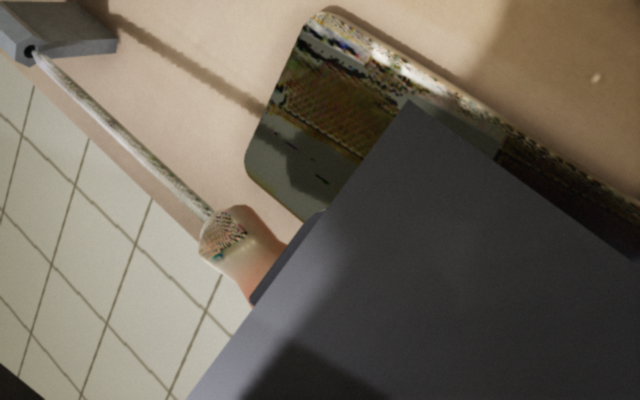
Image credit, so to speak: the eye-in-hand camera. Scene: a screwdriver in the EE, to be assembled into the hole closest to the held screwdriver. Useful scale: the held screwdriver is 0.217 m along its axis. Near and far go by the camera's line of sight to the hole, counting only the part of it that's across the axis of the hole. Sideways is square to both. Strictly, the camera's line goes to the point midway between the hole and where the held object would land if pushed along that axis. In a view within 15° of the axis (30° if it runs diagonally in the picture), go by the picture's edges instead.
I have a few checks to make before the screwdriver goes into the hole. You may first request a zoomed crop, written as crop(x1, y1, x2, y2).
crop(0, 10, 100, 110)
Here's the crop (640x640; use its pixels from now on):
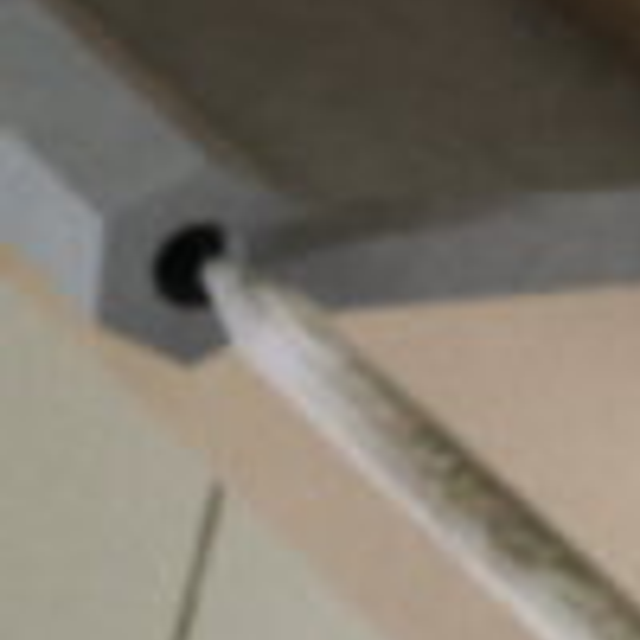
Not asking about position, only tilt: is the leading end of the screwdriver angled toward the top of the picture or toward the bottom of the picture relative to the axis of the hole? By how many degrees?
0°
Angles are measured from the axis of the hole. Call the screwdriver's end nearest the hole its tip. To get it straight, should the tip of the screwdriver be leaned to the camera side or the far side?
Lean it 6° to the camera side.
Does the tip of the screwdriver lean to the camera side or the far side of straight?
It leans to the far side, by 6°.
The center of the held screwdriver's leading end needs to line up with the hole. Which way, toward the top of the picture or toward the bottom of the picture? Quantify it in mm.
1 mm down
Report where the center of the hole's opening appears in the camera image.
[198, 266]
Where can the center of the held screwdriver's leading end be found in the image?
[216, 271]
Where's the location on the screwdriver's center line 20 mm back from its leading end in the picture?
[362, 407]
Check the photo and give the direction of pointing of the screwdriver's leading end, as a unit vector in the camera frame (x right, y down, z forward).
[-0.69, -0.54, 0.48]
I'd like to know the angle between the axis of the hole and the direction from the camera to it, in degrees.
40
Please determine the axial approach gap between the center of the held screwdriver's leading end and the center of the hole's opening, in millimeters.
2
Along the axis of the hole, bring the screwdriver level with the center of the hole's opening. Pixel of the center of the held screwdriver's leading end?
[202, 258]
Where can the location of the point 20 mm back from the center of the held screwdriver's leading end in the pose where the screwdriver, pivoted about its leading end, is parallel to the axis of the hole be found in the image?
[383, 429]
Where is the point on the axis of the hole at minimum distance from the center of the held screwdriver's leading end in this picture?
[211, 279]
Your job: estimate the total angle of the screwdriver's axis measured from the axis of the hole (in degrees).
6
